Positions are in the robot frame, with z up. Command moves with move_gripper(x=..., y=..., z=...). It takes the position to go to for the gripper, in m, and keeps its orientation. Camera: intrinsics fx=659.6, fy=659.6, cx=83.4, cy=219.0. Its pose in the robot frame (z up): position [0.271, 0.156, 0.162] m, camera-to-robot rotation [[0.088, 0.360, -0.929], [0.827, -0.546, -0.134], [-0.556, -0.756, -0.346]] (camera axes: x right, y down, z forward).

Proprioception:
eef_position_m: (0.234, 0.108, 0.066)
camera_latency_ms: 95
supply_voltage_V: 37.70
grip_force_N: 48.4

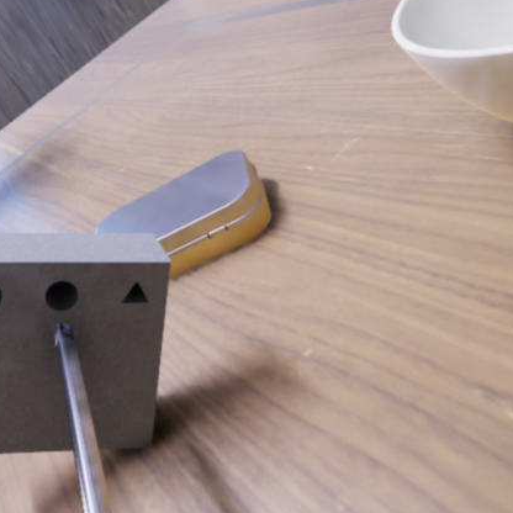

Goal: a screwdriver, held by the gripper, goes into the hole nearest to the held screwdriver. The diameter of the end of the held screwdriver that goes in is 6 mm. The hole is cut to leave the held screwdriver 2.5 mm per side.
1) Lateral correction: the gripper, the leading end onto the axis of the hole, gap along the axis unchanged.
move_gripper(x=0.234, y=0.113, z=0.072)
